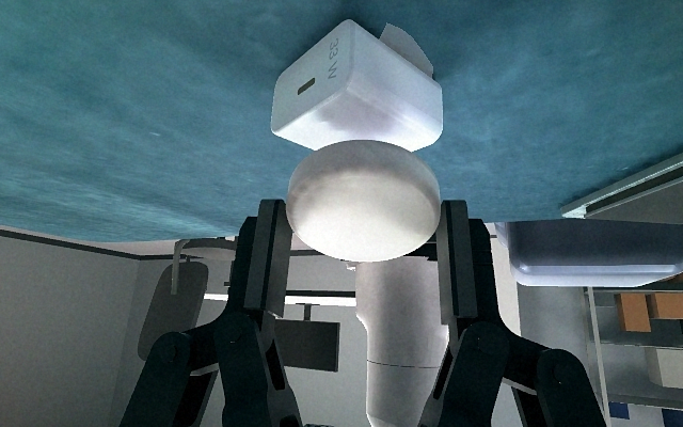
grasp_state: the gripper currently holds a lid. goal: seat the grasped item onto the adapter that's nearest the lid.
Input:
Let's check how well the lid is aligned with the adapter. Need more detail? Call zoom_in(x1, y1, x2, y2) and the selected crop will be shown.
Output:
zoom_in(230, 0, 590, 360)
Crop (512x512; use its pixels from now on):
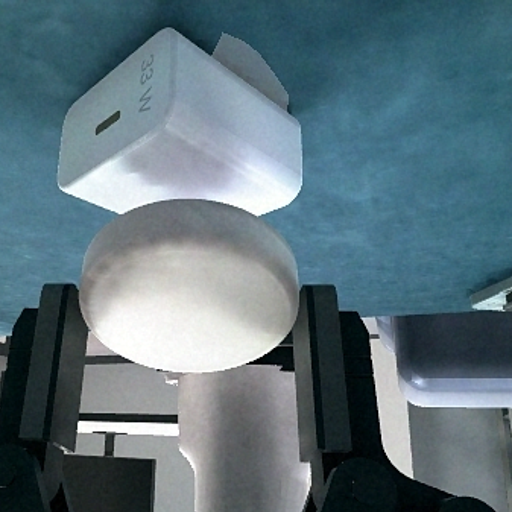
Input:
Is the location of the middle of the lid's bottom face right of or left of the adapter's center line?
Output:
Right
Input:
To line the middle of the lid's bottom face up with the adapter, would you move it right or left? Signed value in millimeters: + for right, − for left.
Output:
-3.9
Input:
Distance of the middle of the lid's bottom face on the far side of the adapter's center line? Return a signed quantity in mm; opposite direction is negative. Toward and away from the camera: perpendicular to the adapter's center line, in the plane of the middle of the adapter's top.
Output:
-5.2
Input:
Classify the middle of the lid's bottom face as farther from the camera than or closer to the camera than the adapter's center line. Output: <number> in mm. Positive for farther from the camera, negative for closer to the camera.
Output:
-5.2
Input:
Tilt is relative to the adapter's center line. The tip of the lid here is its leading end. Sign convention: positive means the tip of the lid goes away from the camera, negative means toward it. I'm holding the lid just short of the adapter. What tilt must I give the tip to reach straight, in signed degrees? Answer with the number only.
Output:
-24
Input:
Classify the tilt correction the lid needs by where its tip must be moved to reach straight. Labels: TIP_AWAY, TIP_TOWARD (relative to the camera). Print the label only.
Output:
TIP_TOWARD
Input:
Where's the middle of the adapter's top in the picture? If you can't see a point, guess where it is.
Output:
(177, 198)
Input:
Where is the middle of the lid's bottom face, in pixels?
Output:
(188, 281)
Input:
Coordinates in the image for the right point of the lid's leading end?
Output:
(295, 285)
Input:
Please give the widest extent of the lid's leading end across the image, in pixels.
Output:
214 px
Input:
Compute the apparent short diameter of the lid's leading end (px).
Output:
144 px
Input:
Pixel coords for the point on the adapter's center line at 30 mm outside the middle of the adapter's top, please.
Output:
(172, 299)
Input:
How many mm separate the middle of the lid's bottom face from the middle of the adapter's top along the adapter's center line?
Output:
26.4 mm
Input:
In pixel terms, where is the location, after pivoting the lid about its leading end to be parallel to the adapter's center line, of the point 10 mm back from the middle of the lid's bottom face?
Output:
(187, 318)
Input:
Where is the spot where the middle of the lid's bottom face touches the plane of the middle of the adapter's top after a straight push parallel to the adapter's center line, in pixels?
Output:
(191, 190)
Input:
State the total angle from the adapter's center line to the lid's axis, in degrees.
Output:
24°
